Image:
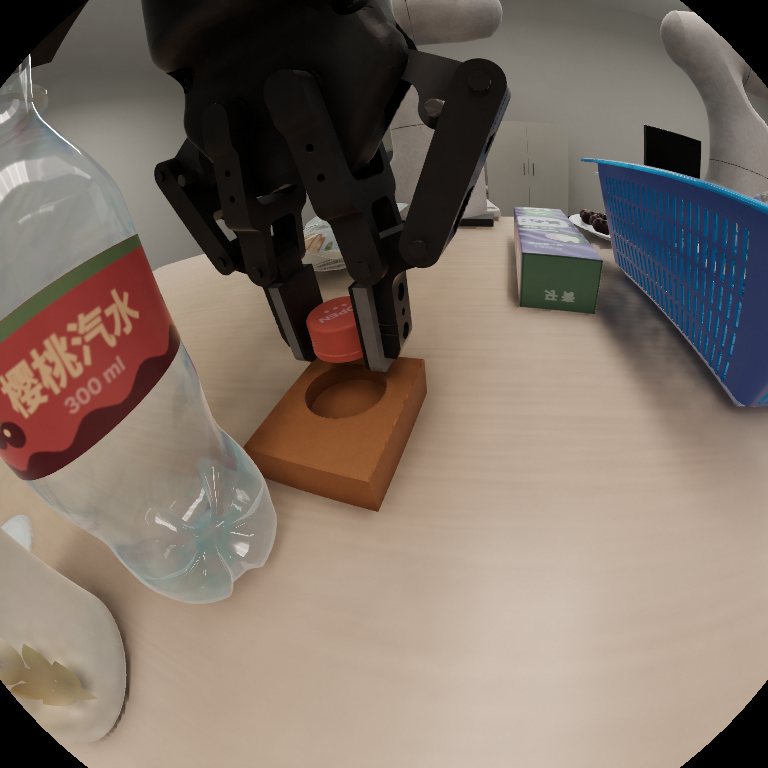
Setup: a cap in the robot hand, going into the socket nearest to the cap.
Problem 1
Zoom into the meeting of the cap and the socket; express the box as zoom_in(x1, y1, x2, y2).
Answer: zoom_in(260, 280, 440, 460)
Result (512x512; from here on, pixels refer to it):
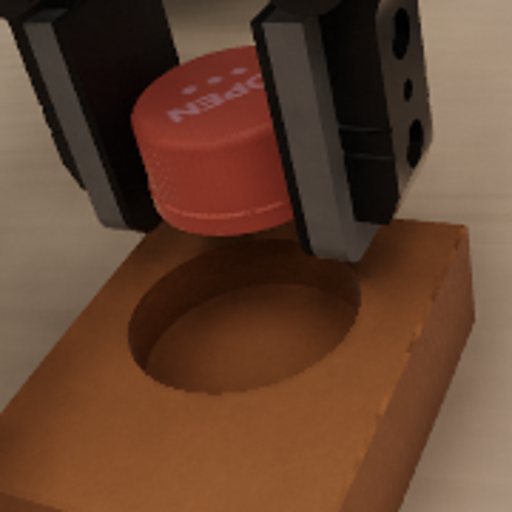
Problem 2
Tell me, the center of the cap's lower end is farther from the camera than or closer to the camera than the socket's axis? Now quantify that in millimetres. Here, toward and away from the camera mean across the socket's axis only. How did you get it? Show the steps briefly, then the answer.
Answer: Leading end at (248, 175), socket at (242, 309)
Gap along the axis ≈ 14.5 mm
Pushed straight in, it lands at (267, 254)
Its miss has a component of 47.1 px farther from the camera
Scale that way ≈ 3.89 px/mm
Offset = 47.1 / 3.89 = 12.1 mm
So: Farther, 12.1 mm
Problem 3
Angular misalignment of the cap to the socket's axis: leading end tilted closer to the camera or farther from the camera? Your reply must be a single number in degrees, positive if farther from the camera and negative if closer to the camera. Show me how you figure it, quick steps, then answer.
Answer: Leading end at (248, 175)
10 mm back along its center line: (234, 118)
If it were straight, that would be at (234, 116)
The difference has a component of 1.4 px closer to the camera
At about 3.08 px/mm, that's 1.4 / 3.08 = 0.5 mm
Its back end leans asin(0.5 / 10) = 3° that way, so its leading end points farther from the camera
So: +3
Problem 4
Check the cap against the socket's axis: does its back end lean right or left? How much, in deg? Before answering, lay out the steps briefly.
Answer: Leading end at (248, 175)
10 mm back along its center line: (234, 118)
If it were straight, that would be at (234, 116)
The difference has a component of 1.2 px left
At about 7.05 px/mm, that's 1.2 / 7.05 = 0.2 mm
Its back end leans asin(0.2 / 10) = 1° that way, so its leading end points right
So: Left, 1 deg
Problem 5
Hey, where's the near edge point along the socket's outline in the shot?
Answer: (260, 388)
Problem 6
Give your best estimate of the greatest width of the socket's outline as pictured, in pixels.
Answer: 239 px
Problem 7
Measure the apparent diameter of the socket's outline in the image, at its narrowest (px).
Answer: 146 px
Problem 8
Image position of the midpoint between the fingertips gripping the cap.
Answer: (242, 172)
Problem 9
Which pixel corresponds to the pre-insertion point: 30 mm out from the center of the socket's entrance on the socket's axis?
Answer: (193, 129)
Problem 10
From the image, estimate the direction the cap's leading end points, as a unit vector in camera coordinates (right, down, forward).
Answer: [0.15, 0.74, 0.65]
